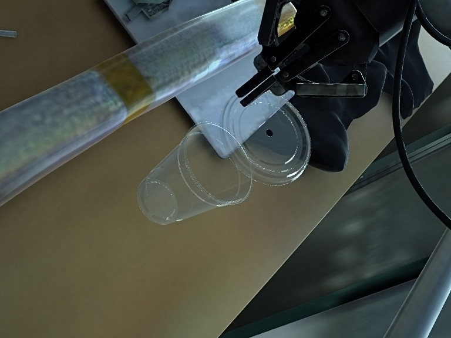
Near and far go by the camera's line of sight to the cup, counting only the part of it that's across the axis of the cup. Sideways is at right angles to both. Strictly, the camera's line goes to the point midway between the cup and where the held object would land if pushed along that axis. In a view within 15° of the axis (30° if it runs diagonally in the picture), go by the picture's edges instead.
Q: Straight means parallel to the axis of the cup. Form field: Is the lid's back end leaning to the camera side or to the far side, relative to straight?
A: The back end leans 12° to the camera side.
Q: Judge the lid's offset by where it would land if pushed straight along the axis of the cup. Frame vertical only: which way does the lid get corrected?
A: Toward the top
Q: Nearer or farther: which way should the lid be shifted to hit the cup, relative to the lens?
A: Farther
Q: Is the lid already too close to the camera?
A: Yes
